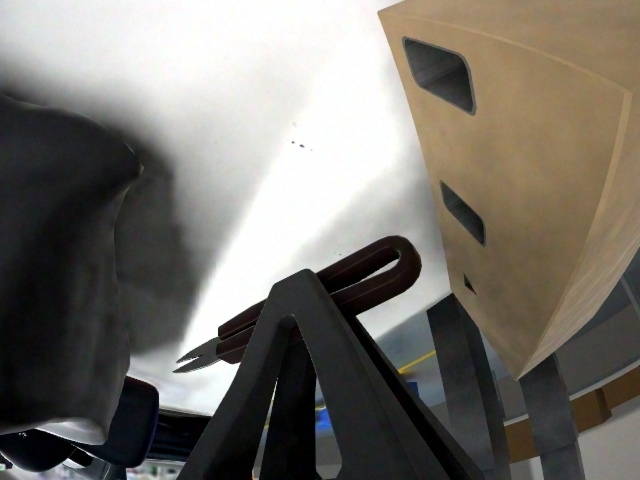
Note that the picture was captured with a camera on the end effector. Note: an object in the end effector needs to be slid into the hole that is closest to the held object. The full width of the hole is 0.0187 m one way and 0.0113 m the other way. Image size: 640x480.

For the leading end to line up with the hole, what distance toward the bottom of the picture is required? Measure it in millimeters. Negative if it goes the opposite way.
-2

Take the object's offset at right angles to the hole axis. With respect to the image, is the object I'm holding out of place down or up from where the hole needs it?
down

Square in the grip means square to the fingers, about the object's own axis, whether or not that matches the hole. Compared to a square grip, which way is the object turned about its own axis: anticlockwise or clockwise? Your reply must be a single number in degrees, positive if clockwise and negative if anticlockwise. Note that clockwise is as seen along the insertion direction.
-6

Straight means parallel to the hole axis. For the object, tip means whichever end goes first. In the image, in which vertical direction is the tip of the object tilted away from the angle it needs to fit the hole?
Down

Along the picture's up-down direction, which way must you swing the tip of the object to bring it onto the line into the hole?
Upward

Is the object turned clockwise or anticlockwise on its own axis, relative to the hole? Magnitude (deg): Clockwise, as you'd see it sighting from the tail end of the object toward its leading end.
7° anticlockwise

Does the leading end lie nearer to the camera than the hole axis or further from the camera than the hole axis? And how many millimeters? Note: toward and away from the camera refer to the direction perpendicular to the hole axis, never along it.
4 mm further

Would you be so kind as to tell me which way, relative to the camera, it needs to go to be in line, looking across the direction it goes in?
Toward the camera

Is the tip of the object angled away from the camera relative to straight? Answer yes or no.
no

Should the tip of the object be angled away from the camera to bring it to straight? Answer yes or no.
yes

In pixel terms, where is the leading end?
[417, 251]

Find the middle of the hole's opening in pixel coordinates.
[462, 213]

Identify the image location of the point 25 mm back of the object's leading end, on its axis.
[340, 290]

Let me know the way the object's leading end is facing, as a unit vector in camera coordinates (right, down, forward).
[0.82, -0.47, -0.32]

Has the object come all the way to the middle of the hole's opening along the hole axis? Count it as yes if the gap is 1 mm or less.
no

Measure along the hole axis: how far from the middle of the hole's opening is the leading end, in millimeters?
16 mm

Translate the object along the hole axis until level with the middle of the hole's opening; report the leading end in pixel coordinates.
[462, 222]

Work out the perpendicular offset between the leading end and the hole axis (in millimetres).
5
